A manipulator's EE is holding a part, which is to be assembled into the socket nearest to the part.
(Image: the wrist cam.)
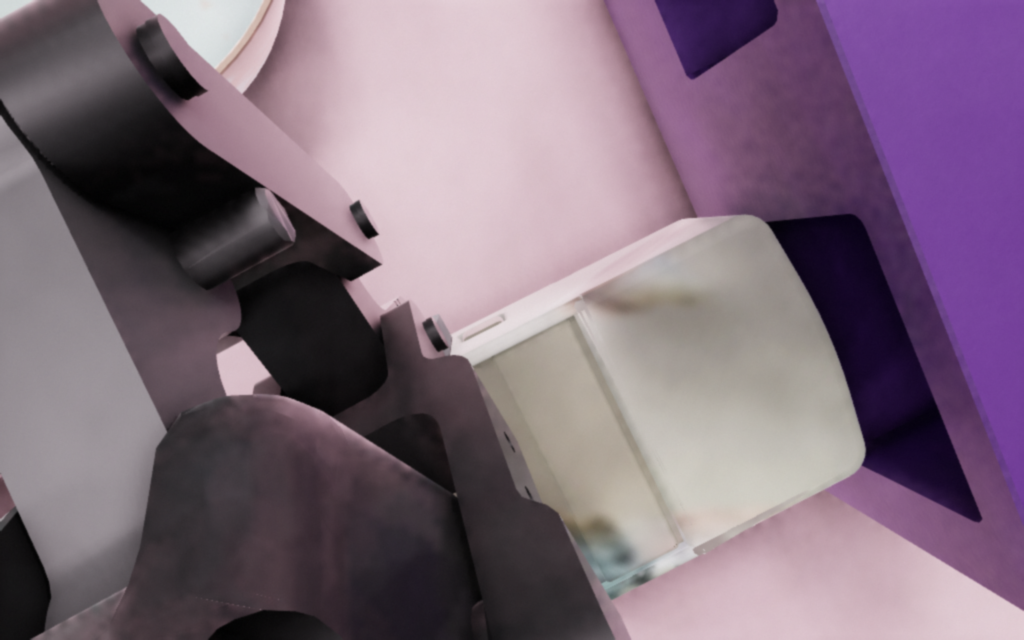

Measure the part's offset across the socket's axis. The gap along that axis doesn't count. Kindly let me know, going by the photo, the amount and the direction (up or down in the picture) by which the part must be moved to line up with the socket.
Down, 10.7 mm
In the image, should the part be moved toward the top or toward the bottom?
Bottom
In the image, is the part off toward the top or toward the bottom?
Top
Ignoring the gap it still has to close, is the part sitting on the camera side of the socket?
No
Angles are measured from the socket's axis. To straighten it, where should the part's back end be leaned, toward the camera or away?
It should be leaned toward the camera.
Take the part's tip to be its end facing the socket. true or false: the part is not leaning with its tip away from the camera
true
